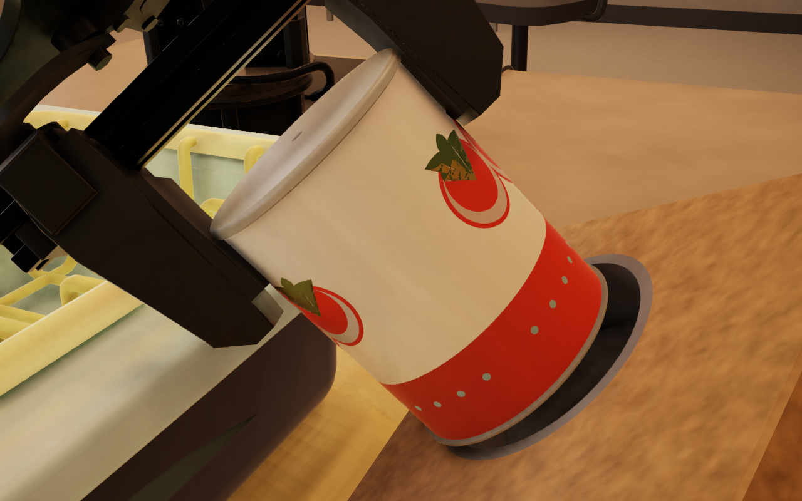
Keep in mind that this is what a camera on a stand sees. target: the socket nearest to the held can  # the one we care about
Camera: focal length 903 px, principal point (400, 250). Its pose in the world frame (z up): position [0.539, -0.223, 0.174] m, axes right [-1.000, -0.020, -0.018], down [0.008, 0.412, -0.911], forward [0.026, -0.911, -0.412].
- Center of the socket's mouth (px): (539, 351)
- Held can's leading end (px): (512, 350)
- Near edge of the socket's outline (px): (585, 396)
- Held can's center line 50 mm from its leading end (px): (334, 173)
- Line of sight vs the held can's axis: 64°
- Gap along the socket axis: 4.0 mm
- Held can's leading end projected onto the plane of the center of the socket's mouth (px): (525, 363)
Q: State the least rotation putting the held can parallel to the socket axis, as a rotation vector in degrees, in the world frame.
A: [0, -1, 0]
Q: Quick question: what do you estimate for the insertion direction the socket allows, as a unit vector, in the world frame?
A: [-0.66, 0.00, -0.75]
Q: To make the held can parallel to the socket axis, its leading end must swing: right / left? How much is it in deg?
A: Left, 1°
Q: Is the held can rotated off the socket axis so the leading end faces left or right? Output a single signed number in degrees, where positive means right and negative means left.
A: 1
